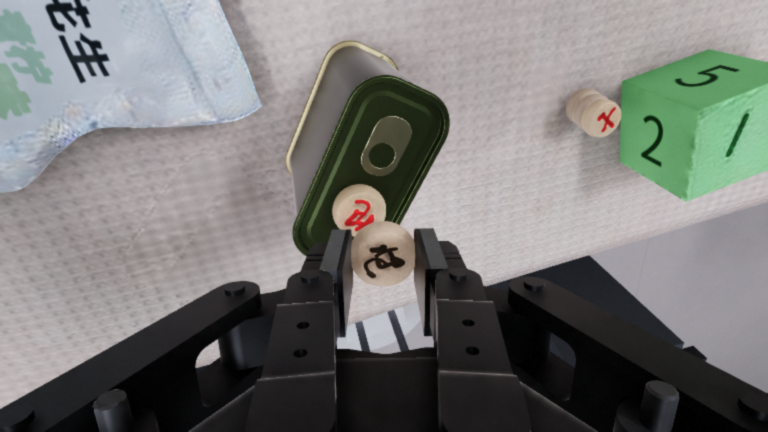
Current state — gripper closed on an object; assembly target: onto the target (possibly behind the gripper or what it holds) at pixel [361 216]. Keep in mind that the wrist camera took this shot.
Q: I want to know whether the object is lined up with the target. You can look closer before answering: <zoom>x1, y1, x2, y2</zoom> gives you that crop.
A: <zoom>320, 160, 500, 340</zoom>
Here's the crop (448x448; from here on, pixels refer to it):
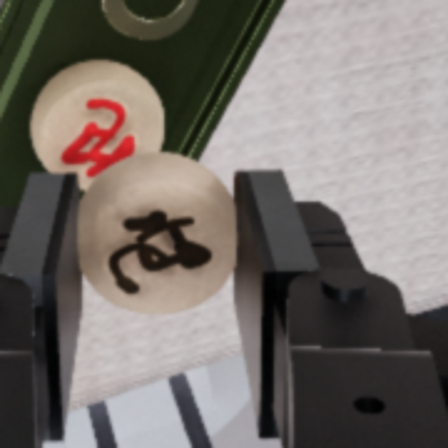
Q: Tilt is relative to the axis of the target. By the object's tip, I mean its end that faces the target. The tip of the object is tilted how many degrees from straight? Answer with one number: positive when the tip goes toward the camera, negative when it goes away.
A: -5.1°
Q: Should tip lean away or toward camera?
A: toward
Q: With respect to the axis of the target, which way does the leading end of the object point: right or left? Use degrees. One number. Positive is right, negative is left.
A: 11.2
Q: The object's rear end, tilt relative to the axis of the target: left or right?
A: Left
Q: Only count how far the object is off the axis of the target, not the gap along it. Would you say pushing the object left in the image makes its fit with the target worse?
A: No
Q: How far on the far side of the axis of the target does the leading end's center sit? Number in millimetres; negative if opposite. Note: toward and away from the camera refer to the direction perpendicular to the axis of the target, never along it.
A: -6.0
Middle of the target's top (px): [103, 139]
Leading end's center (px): [156, 215]
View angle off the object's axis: 33.2 degrees
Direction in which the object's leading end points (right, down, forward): [-0.02, -0.49, 0.87]
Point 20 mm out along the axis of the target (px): [125, 199]
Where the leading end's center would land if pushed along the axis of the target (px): [112, 105]
